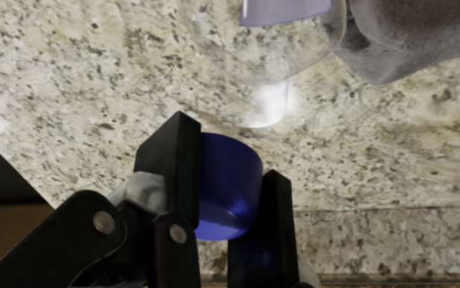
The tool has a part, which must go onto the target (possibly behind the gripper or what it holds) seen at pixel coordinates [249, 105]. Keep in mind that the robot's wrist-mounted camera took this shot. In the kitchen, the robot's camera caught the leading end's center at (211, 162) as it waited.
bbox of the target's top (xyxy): [212, 79, 286, 128]
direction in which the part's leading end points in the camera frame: [0.14, -0.80, 0.59]
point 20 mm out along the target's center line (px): (242, 153)
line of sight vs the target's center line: 51°
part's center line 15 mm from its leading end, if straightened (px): (204, 205)
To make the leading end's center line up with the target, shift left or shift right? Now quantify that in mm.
right, 9.1 mm
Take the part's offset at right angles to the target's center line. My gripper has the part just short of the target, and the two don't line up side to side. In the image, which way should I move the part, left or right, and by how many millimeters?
Right, 9.1 mm
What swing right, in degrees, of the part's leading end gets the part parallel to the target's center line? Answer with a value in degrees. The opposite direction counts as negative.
-1
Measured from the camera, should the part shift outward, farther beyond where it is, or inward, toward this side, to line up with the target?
Outward
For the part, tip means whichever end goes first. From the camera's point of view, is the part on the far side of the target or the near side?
The near side
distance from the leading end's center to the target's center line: 11.2 mm
